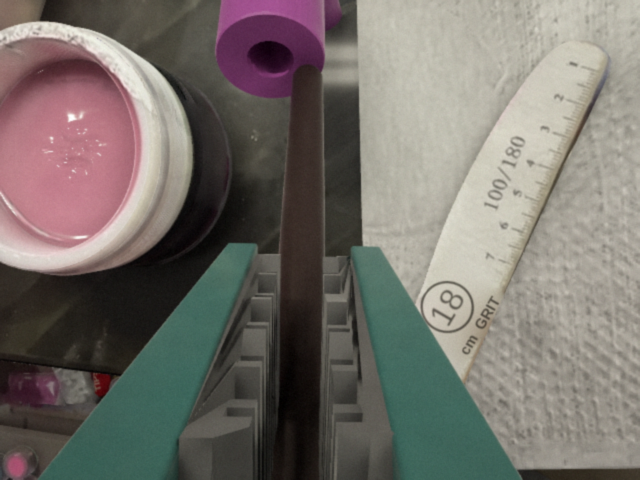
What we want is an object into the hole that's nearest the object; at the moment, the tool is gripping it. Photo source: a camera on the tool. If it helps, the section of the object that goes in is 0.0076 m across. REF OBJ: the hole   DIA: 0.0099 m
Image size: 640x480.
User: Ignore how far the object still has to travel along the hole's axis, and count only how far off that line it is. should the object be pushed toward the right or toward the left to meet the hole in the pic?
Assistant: toward the left

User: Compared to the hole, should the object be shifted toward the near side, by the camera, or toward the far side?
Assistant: Toward the near side, 2 mm.

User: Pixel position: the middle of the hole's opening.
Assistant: (270, 59)

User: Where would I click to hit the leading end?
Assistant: (307, 71)

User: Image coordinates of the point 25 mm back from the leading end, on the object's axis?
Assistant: (304, 165)

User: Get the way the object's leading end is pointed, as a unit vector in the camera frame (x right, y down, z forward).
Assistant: [0.01, -0.87, 0.49]

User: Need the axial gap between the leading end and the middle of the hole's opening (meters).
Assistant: 0.001

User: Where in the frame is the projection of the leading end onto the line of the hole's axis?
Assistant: (270, 62)

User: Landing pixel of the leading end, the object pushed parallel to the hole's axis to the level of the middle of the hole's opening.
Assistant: (307, 69)

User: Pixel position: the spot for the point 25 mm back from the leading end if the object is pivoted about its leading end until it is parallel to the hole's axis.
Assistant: (307, 165)

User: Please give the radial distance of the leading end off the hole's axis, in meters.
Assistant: 0.008
